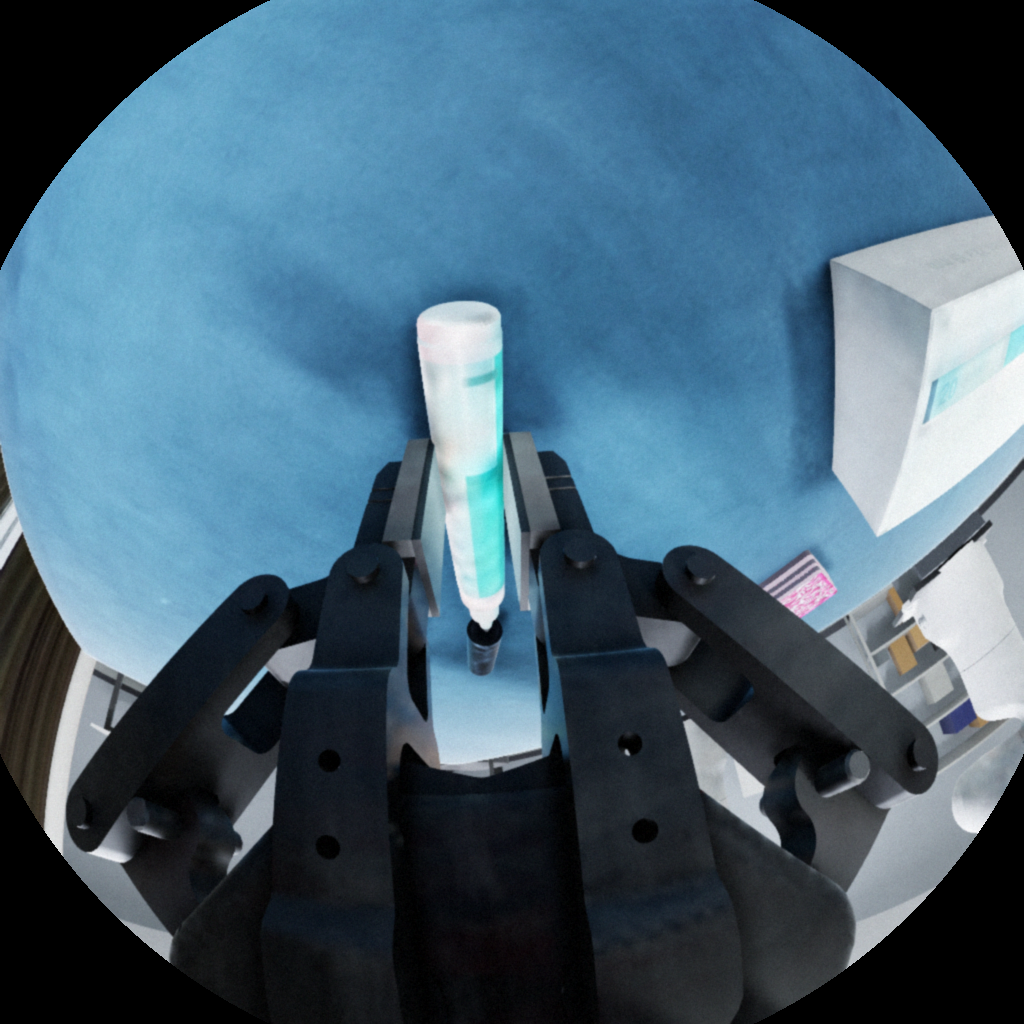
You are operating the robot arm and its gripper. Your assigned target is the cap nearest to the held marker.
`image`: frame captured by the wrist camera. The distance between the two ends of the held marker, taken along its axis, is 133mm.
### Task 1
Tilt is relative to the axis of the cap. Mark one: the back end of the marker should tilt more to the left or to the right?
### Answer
right
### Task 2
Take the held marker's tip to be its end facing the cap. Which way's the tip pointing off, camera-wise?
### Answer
Away from the camera.
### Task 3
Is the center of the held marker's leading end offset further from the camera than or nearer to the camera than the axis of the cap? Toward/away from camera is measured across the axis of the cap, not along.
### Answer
nearer
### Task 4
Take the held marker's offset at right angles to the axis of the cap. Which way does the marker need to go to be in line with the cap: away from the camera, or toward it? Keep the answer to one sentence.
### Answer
It needs to go away from the camera.
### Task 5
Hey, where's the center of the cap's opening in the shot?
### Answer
(484, 629)
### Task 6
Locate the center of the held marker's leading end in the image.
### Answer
(486, 629)
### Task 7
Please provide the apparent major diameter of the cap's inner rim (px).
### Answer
27 px
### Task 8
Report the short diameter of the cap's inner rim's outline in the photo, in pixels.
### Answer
24 px
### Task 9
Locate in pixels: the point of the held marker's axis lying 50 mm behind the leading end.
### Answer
(479, 565)
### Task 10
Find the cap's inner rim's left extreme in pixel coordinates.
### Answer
(471, 628)
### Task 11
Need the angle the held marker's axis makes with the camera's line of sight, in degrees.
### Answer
25°
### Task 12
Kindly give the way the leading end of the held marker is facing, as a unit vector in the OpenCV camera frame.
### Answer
[-0.01, 0.68, 0.74]
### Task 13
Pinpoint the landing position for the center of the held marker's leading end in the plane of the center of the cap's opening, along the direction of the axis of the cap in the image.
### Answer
(486, 634)
